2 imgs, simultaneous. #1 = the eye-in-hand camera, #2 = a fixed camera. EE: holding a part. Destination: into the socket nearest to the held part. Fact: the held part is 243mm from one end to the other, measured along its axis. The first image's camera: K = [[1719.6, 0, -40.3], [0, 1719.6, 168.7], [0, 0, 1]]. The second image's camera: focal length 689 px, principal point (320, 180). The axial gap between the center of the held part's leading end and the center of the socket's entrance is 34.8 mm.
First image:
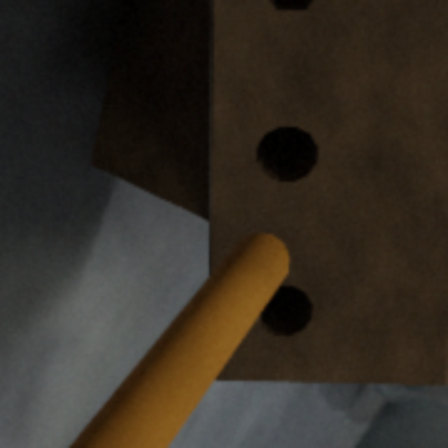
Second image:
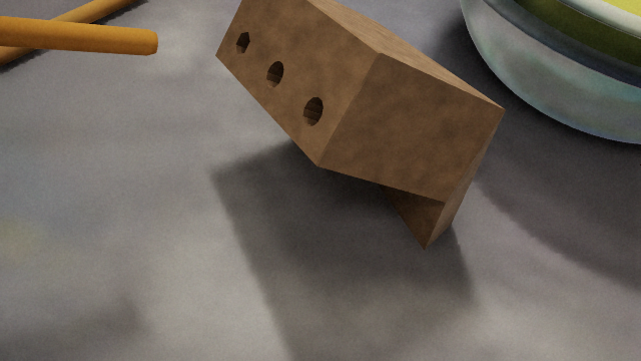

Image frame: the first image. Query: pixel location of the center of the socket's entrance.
(287, 154)
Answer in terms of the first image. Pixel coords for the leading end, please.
(265, 255)
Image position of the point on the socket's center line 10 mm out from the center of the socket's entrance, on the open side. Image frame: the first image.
(290, 185)
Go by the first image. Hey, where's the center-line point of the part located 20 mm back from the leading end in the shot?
(212, 324)
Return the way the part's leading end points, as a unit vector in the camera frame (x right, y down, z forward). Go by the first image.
[0.42, -0.31, 0.85]
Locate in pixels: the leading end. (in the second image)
(155, 43)
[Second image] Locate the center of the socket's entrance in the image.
(274, 74)
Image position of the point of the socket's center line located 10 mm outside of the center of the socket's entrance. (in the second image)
(246, 63)
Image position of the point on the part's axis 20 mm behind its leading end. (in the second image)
(72, 36)
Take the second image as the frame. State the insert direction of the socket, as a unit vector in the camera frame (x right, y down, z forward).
[0.74, 0.20, 0.64]
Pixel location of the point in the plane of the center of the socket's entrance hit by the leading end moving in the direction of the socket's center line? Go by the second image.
(264, 82)
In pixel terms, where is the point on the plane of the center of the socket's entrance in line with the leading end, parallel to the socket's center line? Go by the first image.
(256, 135)
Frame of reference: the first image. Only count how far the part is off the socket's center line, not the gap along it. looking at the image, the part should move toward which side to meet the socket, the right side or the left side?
the right side
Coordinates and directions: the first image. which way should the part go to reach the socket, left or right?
right
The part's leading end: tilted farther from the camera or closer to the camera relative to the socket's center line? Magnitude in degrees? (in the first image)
6.2° farther
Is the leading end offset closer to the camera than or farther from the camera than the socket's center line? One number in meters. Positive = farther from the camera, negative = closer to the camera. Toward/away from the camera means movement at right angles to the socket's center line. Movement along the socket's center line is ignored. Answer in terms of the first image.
-0.003
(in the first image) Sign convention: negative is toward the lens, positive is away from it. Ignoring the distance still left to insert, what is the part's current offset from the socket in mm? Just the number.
-3
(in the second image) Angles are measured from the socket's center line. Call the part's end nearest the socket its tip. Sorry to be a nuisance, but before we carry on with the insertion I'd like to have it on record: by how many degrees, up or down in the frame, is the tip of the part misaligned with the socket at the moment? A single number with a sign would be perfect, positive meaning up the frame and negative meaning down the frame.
+15.4°
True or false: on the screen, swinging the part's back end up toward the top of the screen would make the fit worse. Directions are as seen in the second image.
False
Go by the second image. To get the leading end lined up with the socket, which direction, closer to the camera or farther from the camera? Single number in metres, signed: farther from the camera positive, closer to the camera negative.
-0.003
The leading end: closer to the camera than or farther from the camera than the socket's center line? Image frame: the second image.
farther
